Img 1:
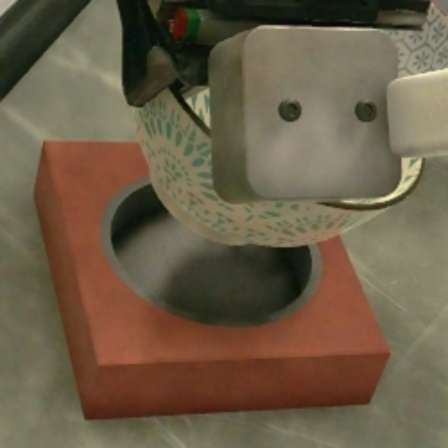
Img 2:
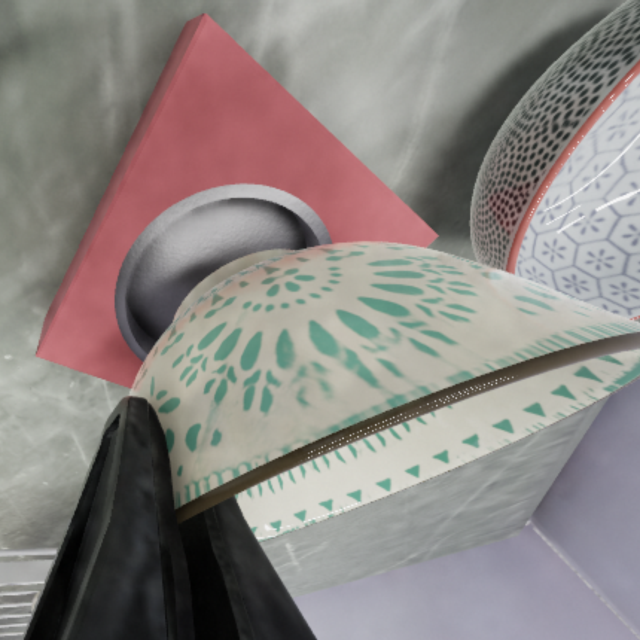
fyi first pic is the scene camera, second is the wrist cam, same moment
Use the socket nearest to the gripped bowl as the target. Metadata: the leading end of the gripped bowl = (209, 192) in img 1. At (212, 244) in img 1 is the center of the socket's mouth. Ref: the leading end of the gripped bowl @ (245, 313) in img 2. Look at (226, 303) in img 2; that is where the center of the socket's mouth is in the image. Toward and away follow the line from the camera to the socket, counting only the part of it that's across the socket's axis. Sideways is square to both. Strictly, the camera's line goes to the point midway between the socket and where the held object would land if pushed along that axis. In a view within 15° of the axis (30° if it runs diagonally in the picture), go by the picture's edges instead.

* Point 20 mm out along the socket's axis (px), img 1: (224, 207)
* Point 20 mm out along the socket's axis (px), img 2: (239, 332)
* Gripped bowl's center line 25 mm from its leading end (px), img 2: (278, 372)
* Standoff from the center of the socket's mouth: 21 mm
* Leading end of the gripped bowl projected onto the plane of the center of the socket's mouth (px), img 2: (229, 283)
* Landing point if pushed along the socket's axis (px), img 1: (197, 231)
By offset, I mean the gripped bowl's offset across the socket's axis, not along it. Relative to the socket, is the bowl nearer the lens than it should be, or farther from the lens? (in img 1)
Farther
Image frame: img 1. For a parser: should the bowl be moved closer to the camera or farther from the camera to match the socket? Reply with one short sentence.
It should be moved closer to the camera.
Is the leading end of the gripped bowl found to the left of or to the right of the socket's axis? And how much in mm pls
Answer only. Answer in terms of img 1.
7 mm left
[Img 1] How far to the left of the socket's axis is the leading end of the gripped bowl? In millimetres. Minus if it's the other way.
7
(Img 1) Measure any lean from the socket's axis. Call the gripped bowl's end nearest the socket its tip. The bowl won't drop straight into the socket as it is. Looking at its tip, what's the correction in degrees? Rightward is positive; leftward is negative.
+16.9°
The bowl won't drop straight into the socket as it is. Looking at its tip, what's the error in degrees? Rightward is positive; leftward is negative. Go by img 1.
-16.9°
